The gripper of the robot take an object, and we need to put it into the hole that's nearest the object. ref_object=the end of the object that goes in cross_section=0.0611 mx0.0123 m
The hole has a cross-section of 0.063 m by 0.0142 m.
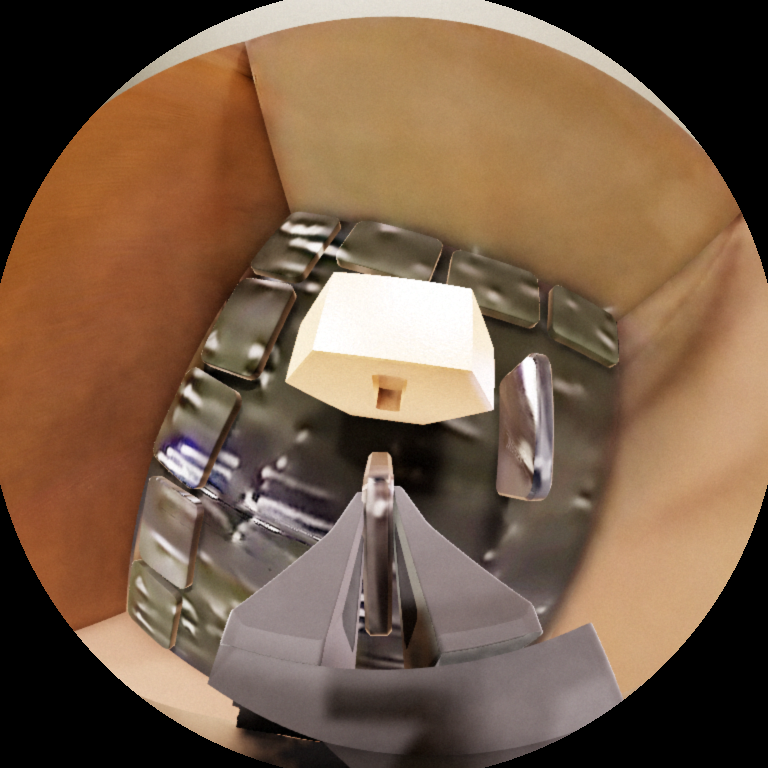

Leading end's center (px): [379, 460]
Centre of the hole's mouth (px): [388, 397]
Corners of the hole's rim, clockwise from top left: [371, 373], [409, 378], [399, 412], [375, 408]
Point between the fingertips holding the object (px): [379, 499]
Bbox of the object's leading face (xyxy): [365, 450, 391, 476]
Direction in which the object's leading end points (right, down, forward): [0.00, -1.00, 0.05]
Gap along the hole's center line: 30.5 mm
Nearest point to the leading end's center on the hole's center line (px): [379, 460]
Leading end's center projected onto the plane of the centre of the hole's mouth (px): [388, 397]
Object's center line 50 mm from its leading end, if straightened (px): [364, 562]
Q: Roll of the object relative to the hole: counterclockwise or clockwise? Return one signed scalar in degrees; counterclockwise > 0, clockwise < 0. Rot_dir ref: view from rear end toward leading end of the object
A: -1
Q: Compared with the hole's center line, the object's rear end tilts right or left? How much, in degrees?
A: Right, 8 degrees
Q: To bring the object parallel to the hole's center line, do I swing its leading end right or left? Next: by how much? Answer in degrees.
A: Right, 8 degrees
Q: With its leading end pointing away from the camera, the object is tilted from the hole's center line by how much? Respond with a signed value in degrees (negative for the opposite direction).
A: -14
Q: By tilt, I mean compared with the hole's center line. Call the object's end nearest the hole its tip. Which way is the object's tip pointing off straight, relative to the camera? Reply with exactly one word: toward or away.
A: toward
